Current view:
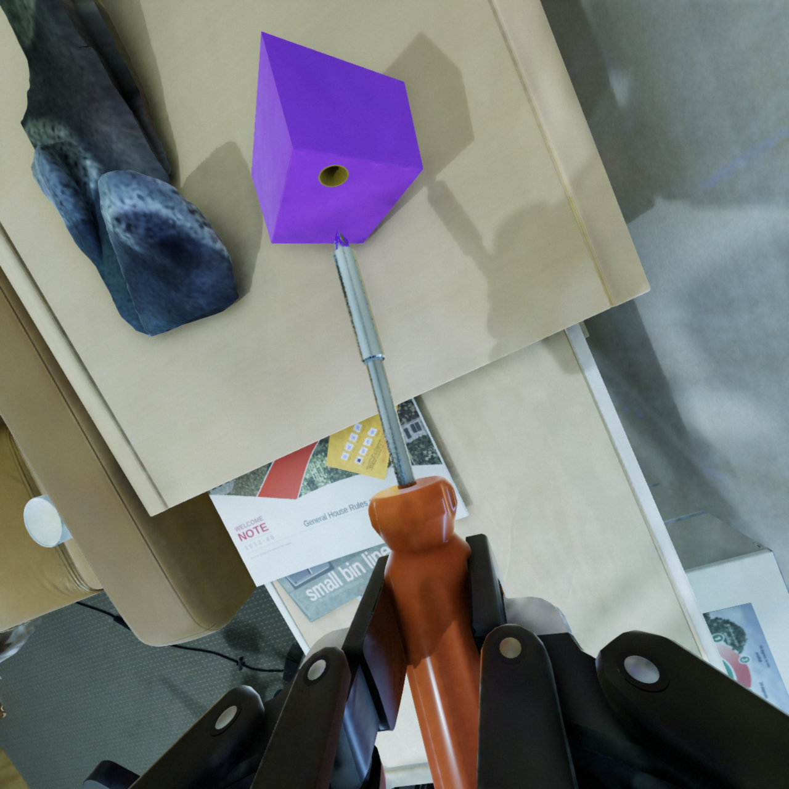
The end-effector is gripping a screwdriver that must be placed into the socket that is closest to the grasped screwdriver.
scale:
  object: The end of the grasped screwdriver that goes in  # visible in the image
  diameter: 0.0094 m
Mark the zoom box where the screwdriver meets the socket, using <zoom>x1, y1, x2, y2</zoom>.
<zoom>240, 120, 450, 330</zoom>
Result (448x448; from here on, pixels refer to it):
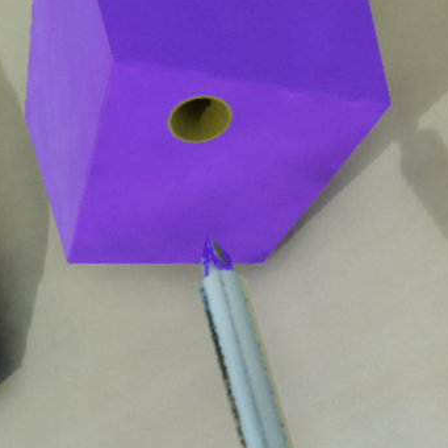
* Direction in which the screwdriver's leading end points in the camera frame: [-0.27, -0.94, 0.19]
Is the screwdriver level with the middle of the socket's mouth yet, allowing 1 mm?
No
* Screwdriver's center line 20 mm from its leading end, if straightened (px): (236, 344)
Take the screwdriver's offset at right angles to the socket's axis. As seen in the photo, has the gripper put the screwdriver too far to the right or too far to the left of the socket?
It has put it too far to the left.
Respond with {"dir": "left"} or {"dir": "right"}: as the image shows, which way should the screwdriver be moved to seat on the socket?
{"dir": "right"}
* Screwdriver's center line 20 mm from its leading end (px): (233, 327)
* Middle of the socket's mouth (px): (200, 120)
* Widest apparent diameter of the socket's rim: 59 px
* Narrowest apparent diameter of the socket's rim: 41 px
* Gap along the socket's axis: 18.3 mm
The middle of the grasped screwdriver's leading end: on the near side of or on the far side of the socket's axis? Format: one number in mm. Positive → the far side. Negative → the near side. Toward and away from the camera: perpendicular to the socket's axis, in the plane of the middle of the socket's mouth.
3.5
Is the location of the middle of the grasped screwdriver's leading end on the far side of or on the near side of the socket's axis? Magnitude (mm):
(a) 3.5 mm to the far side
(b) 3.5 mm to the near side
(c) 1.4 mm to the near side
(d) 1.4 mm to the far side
a
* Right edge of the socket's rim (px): (229, 113)
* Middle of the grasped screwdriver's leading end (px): (208, 238)
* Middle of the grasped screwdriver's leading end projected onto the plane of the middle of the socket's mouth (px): (182, 137)
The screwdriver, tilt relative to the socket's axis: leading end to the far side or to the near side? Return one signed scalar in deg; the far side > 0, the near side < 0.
18
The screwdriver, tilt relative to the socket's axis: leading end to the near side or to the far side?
Far side
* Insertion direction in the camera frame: [-0.25, -0.96, -0.13]
